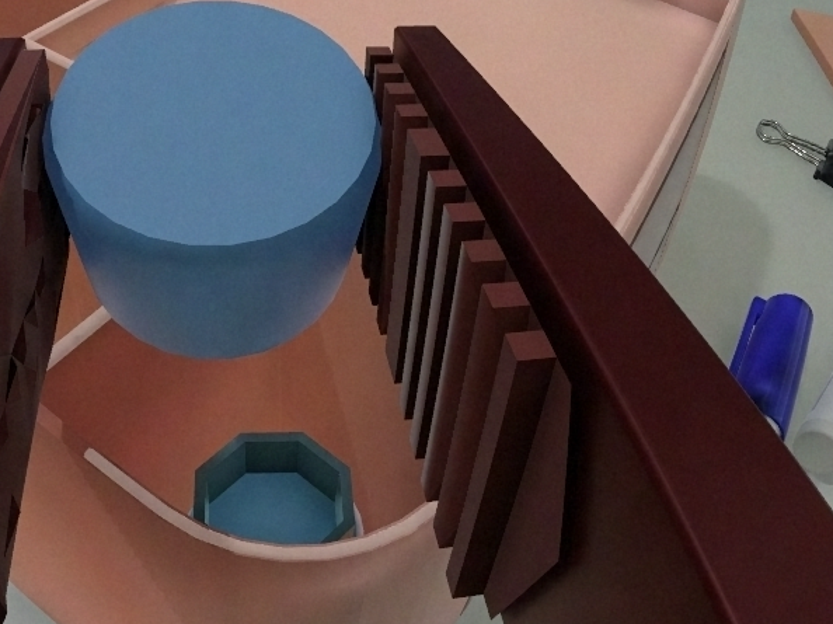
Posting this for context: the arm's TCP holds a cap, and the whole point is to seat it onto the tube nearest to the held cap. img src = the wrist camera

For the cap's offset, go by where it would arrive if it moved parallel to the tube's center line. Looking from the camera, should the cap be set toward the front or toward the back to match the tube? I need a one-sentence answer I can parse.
It should be set toward the front.

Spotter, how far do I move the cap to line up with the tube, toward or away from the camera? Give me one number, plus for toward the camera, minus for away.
+9 mm

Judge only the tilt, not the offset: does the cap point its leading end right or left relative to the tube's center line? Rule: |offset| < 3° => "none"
none

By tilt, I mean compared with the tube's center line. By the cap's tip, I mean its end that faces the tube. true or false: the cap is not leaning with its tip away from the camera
false

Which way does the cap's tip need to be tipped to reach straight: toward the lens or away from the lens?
Toward the lens, by 13°.
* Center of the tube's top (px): (273, 497)
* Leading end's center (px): (216, 249)
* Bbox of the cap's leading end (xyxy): [89, 149, 344, 365]
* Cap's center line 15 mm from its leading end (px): (213, 154)
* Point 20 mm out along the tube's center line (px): (275, 404)
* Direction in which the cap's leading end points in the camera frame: [-0.02, 0.62, 0.79]
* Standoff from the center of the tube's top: 34 mm
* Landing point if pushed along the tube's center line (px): (226, 437)
